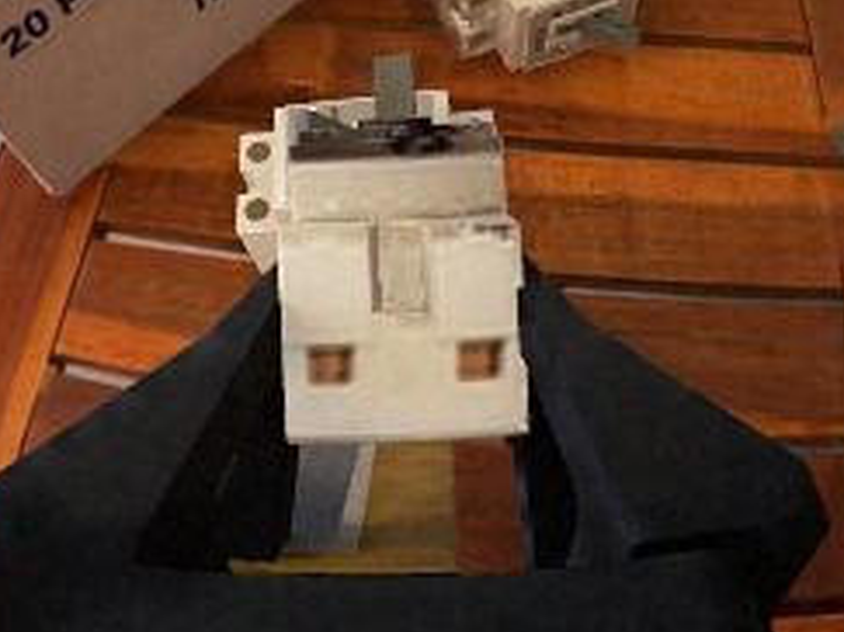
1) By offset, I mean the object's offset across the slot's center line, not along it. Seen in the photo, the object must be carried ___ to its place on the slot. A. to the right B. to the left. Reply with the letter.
B
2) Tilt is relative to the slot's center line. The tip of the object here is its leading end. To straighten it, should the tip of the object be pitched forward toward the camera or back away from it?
The tip should be pitched forward toward the camera.
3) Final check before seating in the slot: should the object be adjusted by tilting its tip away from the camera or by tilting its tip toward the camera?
It should be adjusted by tilting its tip 5° toward the camera.
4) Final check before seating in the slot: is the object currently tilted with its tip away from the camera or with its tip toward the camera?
It is tilted with its tip 5° away from the camera.
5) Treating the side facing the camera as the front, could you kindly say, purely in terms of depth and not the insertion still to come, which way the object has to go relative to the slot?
Toward the back
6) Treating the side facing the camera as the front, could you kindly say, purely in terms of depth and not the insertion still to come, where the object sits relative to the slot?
In front of it
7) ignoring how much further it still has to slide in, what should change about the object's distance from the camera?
make it farther
